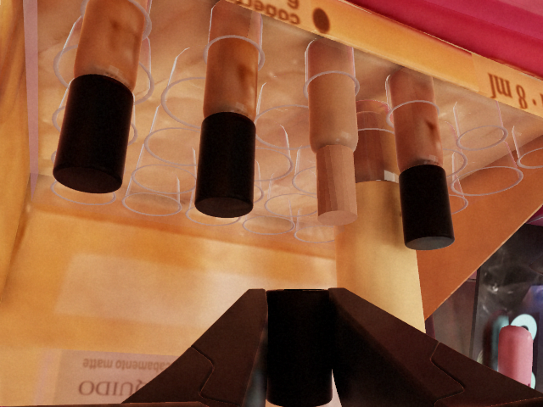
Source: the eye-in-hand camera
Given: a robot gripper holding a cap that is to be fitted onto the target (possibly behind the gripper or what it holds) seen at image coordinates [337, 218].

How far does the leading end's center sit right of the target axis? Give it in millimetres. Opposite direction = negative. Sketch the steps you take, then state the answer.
Leading end at (297, 289), target at (337, 218)
Gap along the axis ≈ 23.3 mm
Pushed straight on, it lands at (296, 196)
Its miss has a component of 40.2 px left
Scale that way ≈ 3.83 px/mm
Offset = 40.2 / 3.83 = 10.5 mm
Final answer: -10.5
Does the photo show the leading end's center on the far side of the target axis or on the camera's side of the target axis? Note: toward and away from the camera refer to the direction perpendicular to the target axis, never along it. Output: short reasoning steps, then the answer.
Leading end at (297, 289), target at (337, 218)
Gap along the axis ≈ 23.3 mm
Pushed straight on, it lands at (296, 196)
Its miss has a component of 22.6 px towards the camera
Scale that way ≈ 1.49 px/mm
Offset = 22.6 / 1.49 = 15.2 mm
Final answer: camera's side
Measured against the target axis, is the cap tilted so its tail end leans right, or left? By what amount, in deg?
0°
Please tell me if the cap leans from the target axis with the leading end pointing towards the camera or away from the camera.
towards
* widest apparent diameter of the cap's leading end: 64 px
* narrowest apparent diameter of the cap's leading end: 2 px
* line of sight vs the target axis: 68°
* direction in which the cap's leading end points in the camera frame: [-0.01, -0.99, 0.16]
